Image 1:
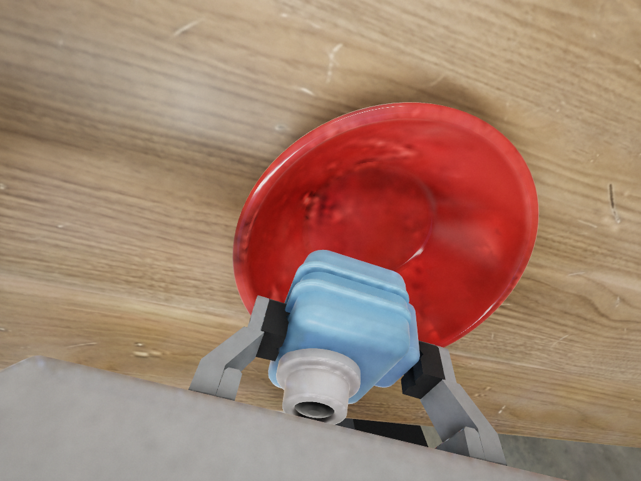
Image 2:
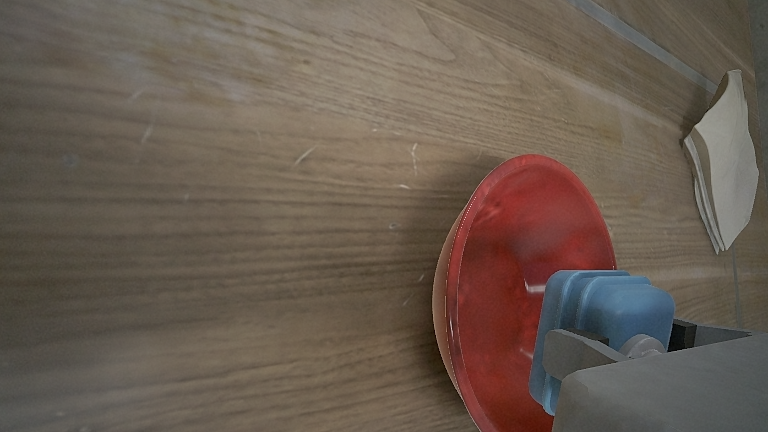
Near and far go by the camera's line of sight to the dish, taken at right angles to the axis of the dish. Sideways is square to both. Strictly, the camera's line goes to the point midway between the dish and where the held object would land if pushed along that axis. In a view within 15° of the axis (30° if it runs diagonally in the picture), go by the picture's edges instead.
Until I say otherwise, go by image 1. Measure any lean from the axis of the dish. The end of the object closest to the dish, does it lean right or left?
It leans right.
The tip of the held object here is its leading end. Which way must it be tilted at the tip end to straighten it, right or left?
left
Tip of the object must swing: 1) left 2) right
1
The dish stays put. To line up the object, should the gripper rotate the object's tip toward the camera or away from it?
Rotate the tip 7° away from the camera.
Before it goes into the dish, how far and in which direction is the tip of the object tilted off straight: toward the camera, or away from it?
7° toward the camera
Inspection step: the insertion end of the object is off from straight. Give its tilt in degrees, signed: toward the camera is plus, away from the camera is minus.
7°
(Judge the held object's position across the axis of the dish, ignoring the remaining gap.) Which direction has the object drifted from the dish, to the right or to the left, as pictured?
It has drifted to the left.
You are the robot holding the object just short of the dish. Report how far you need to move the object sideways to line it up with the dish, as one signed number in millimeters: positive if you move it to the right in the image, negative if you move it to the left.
+30 mm
